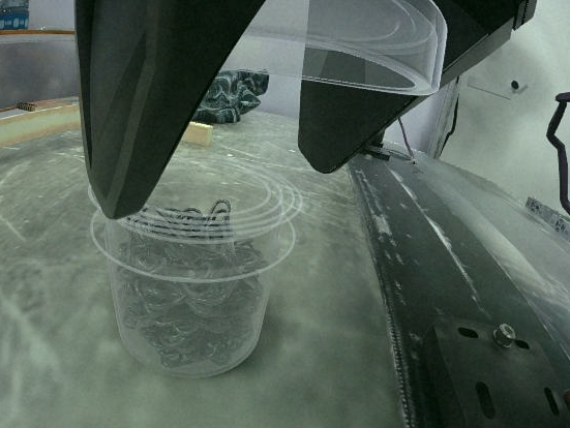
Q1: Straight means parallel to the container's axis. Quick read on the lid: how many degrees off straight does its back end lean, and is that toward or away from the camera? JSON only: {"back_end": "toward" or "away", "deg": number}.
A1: {"back_end": "away", "deg": 3}
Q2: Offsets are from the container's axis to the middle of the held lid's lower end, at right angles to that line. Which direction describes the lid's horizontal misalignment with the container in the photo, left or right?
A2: Right
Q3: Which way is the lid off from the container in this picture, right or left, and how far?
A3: Right, 15 mm
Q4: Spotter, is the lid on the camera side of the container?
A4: Yes
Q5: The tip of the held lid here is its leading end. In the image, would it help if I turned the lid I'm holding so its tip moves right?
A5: No
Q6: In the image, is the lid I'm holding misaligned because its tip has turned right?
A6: Yes
